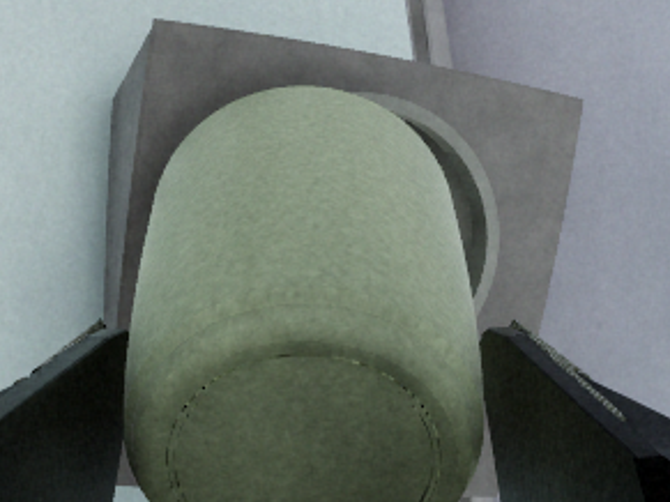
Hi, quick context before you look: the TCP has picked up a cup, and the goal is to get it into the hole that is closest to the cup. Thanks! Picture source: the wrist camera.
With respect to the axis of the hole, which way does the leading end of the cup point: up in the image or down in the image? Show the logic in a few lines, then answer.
Leading end at (303, 236)
50 mm back along its center line: (303, 327)
If it were straight, that would be at (353, 282)
The difference has a component of 45.9 px down in the image
At about 4.68 px/mm, that's 45.9 / 4.68 = 9.8 mm
Its tail end leans asin(9.8 / 50) = 11° that way, so its leading end points up in the image
Answer: up

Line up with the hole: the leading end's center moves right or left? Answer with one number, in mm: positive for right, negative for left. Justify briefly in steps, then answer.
Leading end at (303, 236), hole at (358, 250)
Gap along the axis ≈ 11.9 mm
Pushed straight in, it lands at (294, 229)
Its miss has a component of 64.6 px left
Scale that way ≈ 3.39 px/mm
Offset = 64.6 / 3.39 = 19.1 mm
Answer: 19.1

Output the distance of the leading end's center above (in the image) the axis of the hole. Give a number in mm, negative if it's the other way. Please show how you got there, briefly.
Leading end at (303, 236), hole at (358, 250)
Gap along the axis ≈ 11.9 mm
Pushed straight in, it lands at (294, 229)
Its miss has a component of 23.3 px up in the image
Scale that way ≈ 3.42 px/mm
Offset = 23.3 / 3.42 = 6.8 mm
Answer: 6.8

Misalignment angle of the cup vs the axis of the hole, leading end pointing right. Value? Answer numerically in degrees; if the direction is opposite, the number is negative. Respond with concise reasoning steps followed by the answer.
Leading end at (303, 236)
50 mm back along its center line: (303, 327)
If it were straight, that would be at (353, 282)
The difference has a component of 47.3 px left
At about 4.73 px/mm, that's 47.3 / 4.73 = 10.0 mm
Its tail end leans asin(10.0 / 50) = 12° that way, so its leading end points right
Answer: 12
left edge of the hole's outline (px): (216, 255)
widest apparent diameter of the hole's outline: 281 px
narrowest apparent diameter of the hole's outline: 264 px
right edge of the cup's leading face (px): (453, 243)
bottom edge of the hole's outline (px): (355, 382)
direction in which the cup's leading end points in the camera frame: [0.02, -0.42, 0.91]
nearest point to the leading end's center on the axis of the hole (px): (370, 258)
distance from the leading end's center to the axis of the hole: 20.3 mm
